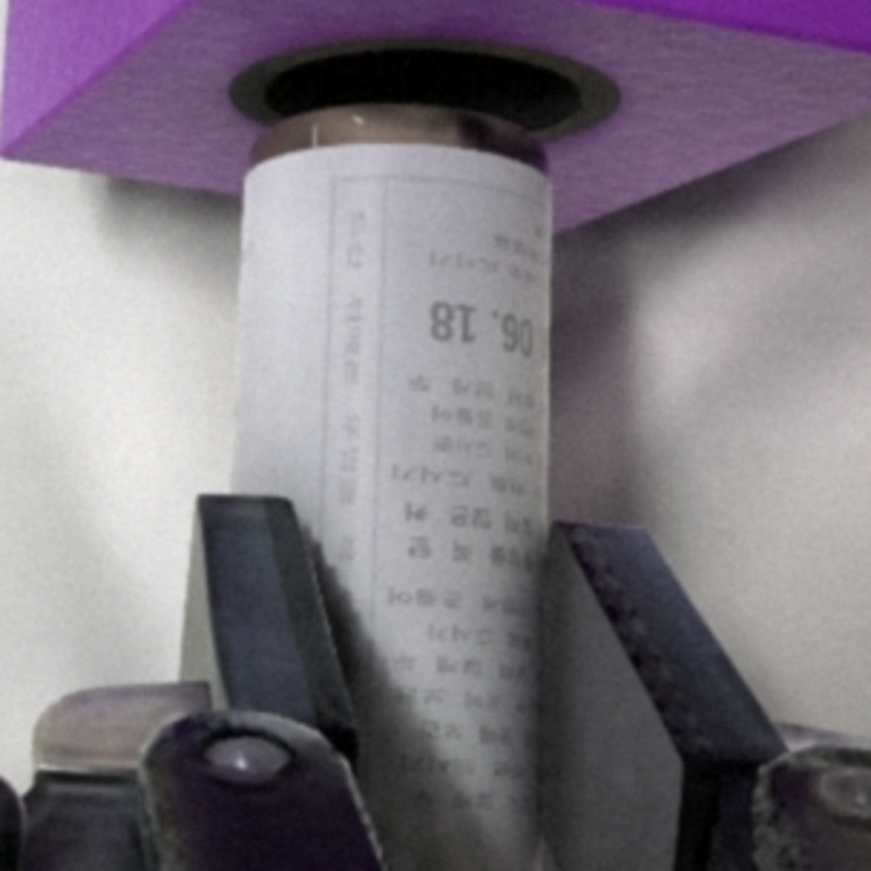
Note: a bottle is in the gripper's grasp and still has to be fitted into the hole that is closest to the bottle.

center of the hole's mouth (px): (421,99)
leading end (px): (397,142)
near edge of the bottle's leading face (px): (398,96)
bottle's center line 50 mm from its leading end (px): (380,783)
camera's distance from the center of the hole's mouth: 18.3 cm
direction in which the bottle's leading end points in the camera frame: [0.06, -0.97, 0.23]
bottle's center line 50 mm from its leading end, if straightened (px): (375,783)
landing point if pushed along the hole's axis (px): (399,98)

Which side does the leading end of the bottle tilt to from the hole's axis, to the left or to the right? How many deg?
0 deg

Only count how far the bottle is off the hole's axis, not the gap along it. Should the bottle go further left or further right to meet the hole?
right

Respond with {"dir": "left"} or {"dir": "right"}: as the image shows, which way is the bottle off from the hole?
{"dir": "left"}
